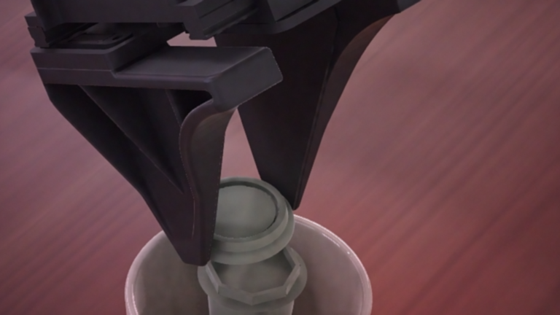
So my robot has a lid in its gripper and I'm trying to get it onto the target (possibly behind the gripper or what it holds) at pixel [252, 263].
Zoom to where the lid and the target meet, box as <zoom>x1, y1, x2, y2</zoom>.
<zoom>150, 115, 350, 315</zoom>
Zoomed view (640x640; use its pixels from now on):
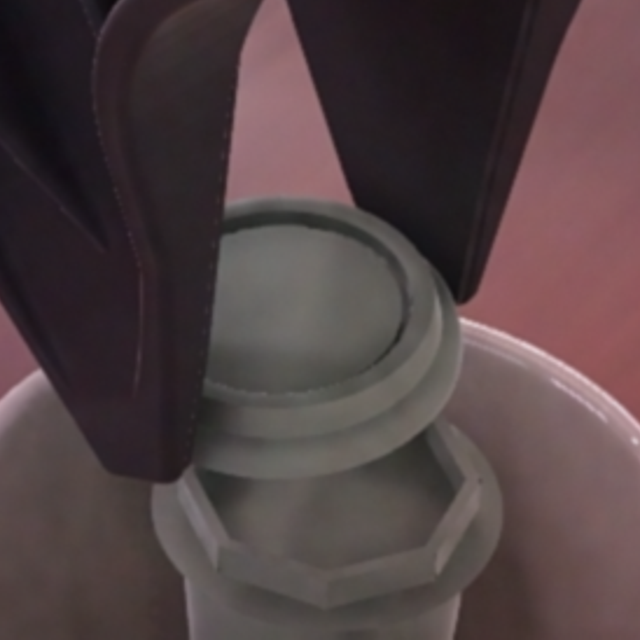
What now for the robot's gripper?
Tilt the lid's top 3° right, pivoting on its lower end. Move the lid 5 mm right and 2 mm toward the camera. Then guide it straight on.
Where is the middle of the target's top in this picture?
(328, 474)
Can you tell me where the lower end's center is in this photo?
(281, 351)
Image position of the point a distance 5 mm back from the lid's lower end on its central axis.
(280, 315)
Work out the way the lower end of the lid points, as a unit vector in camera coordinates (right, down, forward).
[0.01, 0.74, 0.67]
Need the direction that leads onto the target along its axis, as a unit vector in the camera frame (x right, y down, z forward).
[-0.04, 0.75, 0.66]
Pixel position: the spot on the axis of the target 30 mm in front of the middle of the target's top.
(338, 253)
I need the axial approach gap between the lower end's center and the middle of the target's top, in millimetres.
15 mm
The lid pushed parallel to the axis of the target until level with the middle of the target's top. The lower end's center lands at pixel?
(277, 459)
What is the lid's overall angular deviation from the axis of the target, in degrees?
3°
